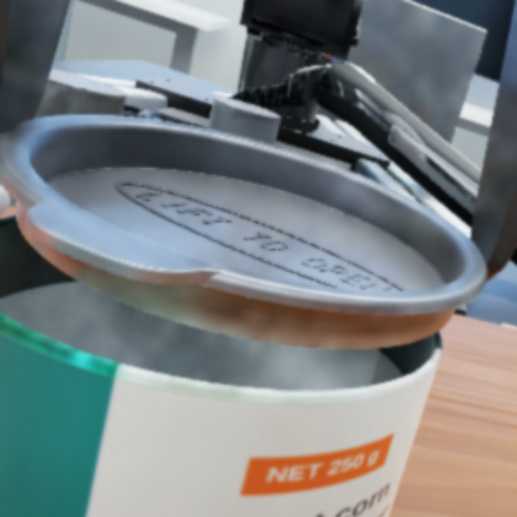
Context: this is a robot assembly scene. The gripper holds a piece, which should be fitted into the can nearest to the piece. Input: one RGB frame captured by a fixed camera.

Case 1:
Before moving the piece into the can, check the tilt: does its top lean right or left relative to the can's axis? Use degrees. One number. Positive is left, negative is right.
-1

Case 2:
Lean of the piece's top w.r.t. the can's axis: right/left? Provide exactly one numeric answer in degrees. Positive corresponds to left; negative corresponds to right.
-1

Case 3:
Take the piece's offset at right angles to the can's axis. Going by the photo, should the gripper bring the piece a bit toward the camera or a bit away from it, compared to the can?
A bit toward the camera, 3.3 mm.

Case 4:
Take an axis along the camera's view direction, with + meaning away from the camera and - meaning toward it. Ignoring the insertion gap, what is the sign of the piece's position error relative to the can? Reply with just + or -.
+

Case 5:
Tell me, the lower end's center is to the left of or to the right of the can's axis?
right

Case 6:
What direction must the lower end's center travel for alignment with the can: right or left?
left

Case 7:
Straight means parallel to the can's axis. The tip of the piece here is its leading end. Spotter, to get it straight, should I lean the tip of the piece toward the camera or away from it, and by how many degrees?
Toward the camera, 3°

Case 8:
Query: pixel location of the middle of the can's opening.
(233,286)

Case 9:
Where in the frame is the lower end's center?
(262,250)

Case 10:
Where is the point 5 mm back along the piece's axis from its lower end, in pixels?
(270,219)

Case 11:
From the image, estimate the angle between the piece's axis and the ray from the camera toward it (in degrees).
70 degrees

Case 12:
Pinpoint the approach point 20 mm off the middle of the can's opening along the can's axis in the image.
(264,155)

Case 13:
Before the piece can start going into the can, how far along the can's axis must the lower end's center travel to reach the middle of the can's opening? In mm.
5.5 mm

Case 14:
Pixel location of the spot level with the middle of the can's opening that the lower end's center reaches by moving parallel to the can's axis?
(254,283)
